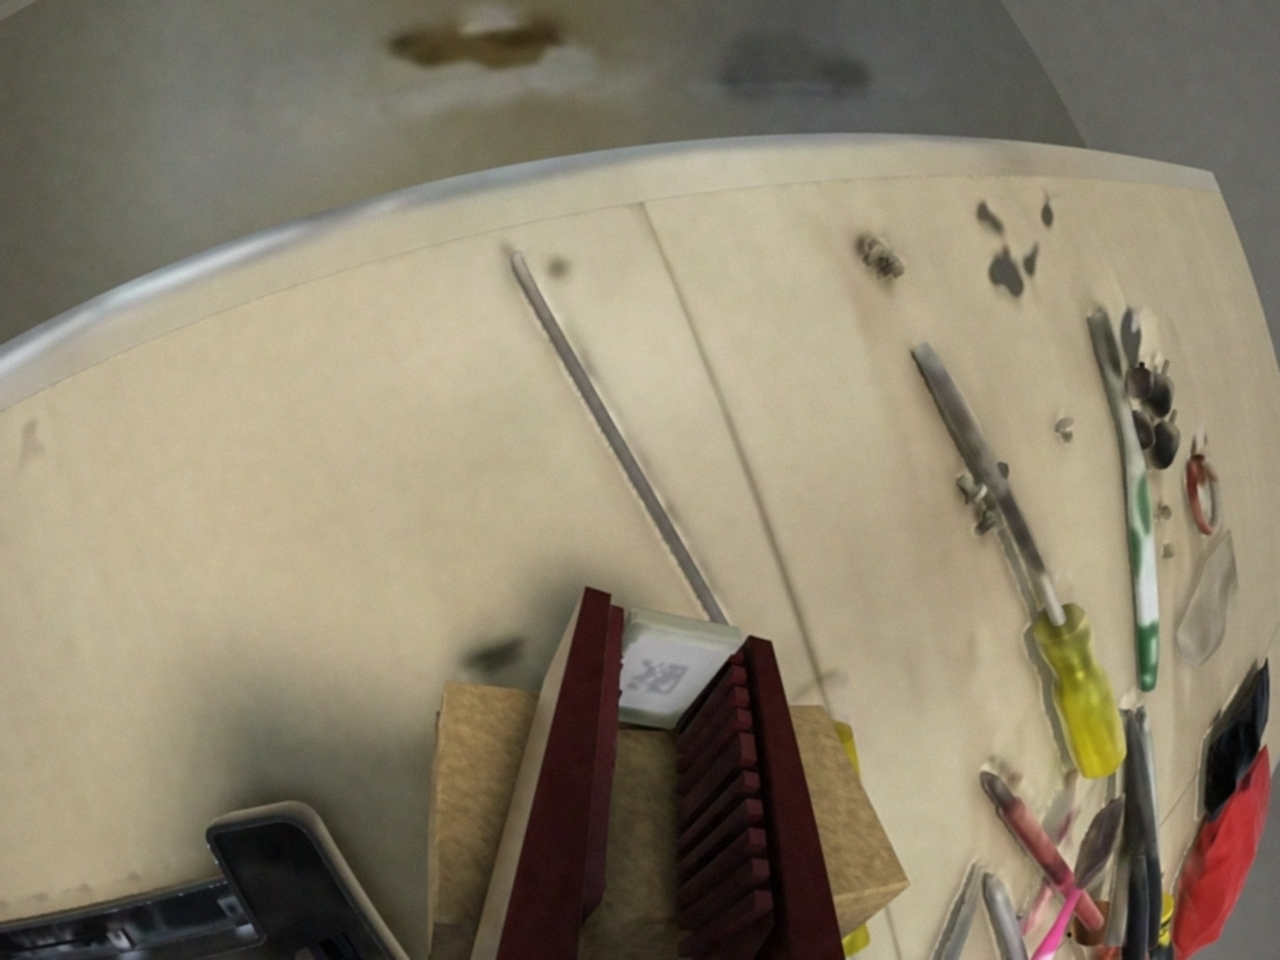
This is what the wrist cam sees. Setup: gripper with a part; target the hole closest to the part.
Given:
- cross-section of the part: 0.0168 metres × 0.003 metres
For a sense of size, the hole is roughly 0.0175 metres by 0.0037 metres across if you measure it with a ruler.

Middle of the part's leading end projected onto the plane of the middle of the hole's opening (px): (622, 723)
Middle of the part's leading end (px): (626, 716)
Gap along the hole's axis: 2.1 mm
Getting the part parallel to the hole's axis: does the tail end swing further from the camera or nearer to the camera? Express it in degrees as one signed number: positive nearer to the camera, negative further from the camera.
-8
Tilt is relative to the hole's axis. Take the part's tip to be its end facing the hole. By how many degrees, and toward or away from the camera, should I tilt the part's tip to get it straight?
8 degrees, toward the camera.
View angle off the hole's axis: 43°
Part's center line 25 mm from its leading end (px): (688, 627)
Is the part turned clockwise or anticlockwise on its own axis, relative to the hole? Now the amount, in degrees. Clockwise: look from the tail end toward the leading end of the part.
Clockwise, 4°
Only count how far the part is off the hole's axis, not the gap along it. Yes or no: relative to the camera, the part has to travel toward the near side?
No
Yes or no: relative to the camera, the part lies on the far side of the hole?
No
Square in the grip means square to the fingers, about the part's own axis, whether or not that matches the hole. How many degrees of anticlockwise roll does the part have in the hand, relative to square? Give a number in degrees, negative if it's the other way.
6
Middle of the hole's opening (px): (623, 721)
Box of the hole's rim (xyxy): [571, 709, 673, 731]
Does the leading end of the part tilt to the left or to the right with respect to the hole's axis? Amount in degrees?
Left, 7°
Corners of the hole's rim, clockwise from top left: (571, 709), (669, 715), (673, 731), (573, 726)
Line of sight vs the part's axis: 36°
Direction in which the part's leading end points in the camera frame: [-0.36, 0.75, 0.56]
